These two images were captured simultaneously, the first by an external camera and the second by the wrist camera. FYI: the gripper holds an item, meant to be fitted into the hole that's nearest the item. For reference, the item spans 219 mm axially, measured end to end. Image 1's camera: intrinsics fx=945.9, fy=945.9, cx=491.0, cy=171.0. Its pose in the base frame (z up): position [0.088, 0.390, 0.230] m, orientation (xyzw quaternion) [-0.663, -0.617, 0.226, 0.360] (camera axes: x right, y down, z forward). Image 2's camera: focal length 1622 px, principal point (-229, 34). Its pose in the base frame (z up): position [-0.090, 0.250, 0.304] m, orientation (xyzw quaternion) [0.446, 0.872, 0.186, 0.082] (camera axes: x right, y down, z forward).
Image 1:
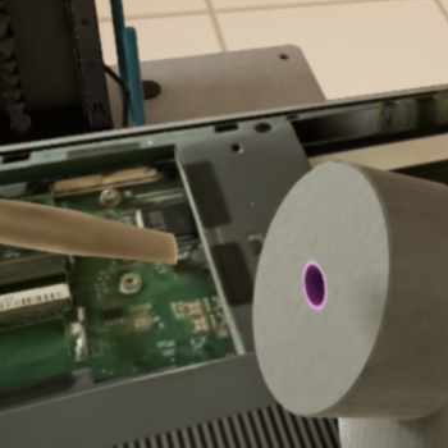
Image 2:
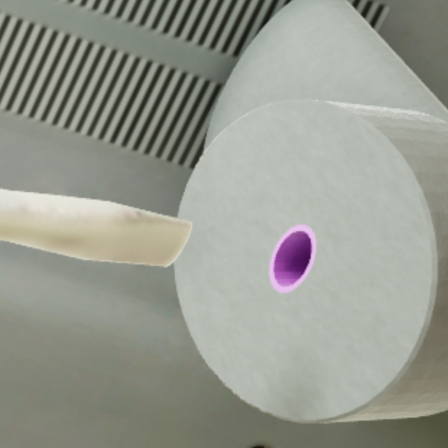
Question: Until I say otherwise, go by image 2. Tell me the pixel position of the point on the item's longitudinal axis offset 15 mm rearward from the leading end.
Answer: (103, 232)
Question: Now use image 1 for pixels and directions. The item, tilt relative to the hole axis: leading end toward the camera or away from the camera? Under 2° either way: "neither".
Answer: toward
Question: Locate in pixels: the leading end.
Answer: (174, 249)
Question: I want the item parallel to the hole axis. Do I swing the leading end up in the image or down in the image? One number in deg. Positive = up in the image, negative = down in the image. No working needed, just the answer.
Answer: 1
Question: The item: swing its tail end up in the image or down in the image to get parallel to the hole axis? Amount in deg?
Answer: 1° down
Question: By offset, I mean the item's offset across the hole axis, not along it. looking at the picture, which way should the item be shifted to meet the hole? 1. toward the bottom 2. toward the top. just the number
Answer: 1
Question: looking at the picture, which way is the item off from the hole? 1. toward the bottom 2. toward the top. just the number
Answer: 2
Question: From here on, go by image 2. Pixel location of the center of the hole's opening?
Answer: (292, 258)
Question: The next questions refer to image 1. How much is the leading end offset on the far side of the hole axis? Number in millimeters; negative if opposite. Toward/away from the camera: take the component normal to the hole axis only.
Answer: 1
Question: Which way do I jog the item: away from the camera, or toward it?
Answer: toward
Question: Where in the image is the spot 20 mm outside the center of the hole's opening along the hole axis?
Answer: (216, 272)
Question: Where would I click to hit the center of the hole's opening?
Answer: (314, 285)
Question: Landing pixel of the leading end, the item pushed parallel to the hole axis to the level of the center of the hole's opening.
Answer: (313, 268)
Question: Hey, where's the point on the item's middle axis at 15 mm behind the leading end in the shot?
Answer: (84, 234)
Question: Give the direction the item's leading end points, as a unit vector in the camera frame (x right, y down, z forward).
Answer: [0.79, 0.20, 0.58]
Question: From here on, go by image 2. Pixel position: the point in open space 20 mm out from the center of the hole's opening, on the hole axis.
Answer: (201, 256)
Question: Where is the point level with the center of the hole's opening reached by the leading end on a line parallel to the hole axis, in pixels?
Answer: (308, 248)
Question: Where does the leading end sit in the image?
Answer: (179, 244)
